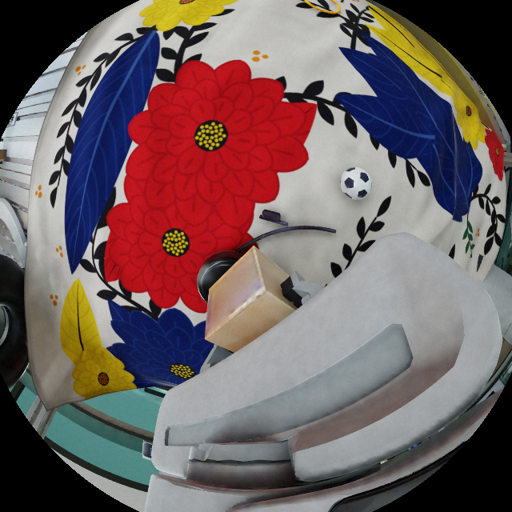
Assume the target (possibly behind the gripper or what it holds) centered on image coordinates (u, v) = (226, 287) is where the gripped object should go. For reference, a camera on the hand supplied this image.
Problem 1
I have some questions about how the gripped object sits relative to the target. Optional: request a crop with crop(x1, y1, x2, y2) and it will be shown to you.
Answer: crop(170, 210, 350, 390)
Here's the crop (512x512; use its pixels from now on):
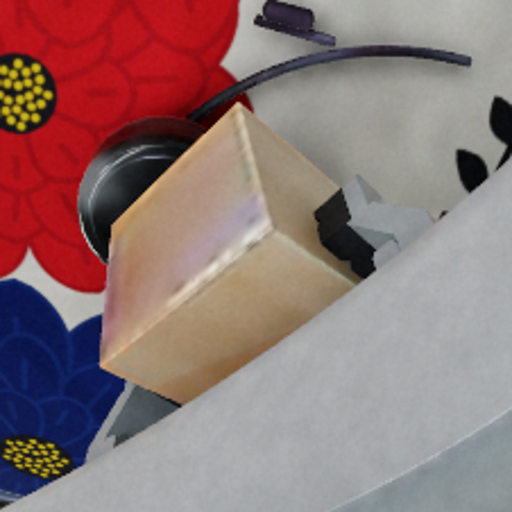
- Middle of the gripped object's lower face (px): [239, 216]
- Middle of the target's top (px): [160, 220]
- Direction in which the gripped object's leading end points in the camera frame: [-0.13, -0.48, 0.87]
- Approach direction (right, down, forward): [-0.09, -0.35, 0.93]
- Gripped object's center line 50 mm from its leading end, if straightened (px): [256, 314]
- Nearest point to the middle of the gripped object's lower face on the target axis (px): [159, 238]
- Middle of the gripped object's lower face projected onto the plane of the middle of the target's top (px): [236, 199]
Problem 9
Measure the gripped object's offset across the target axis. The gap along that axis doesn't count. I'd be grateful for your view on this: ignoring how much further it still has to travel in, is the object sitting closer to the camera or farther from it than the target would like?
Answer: closer
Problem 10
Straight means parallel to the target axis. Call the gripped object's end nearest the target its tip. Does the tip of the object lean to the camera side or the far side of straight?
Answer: It leans to the camera side, by 8.1°.
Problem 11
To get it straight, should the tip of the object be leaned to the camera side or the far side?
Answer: Lean it 8.1° to the far side.
